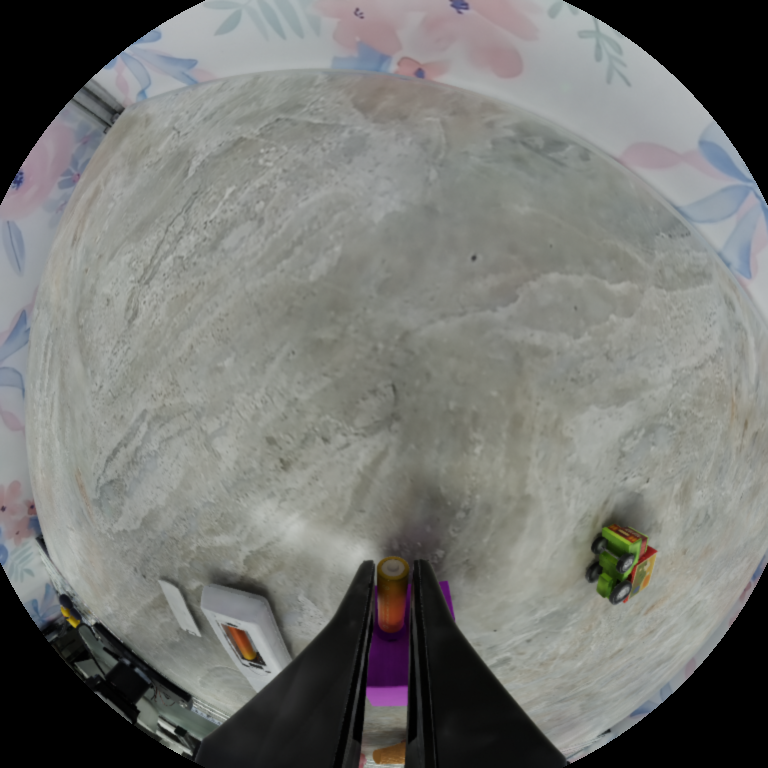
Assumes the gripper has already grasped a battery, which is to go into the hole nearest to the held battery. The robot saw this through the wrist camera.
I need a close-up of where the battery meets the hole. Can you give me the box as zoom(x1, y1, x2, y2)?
zoom(340, 570, 440, 670)
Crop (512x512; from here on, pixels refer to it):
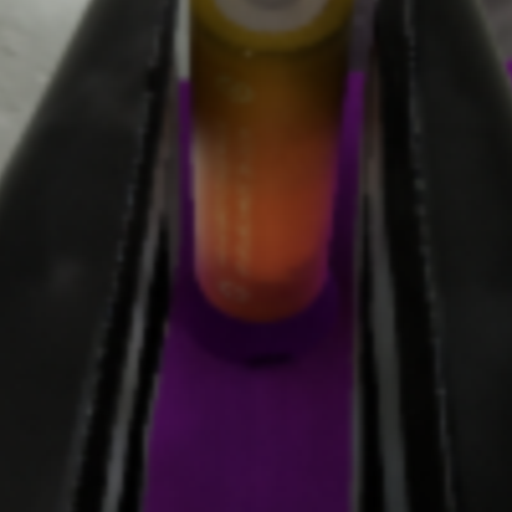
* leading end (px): (261, 273)
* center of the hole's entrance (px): (258, 301)
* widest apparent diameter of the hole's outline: 161 px
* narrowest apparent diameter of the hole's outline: 128 px
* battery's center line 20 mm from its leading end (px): (265, 162)
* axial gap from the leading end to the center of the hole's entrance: 2 mm
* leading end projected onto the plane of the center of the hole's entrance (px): (262, 281)
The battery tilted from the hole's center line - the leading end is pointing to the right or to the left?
left
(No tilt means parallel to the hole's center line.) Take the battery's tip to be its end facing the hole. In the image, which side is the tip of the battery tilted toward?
Left
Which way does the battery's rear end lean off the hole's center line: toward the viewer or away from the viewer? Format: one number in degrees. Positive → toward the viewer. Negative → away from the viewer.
1
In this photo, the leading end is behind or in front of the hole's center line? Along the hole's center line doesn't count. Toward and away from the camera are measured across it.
behind
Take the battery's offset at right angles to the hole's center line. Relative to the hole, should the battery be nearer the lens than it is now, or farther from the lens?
Nearer
